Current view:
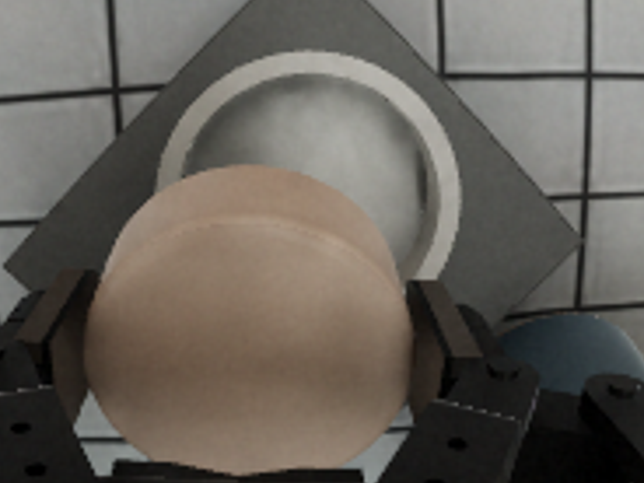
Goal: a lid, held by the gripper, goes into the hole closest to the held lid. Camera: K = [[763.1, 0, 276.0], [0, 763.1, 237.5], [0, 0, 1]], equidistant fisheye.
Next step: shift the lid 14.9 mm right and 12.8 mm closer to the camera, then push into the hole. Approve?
Not yet. Swing the lid's back end 11° closer to the camera, pivoting on its leading end. Then make that move, and push it straight in.
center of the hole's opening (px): (309, 206)
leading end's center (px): (251, 302)
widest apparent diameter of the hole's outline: 264 px
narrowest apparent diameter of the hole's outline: 255 px
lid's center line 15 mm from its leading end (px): (249, 341)
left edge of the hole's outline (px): (176, 216)
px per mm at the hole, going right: 4.0
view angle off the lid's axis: 31°
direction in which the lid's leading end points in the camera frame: [0.00, -0.45, 0.89]
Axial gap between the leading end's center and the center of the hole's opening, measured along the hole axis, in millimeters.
Unclear from nearly end-on: about 25 to 45 mm. A look from the side would help.
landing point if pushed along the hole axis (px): (253, 259)
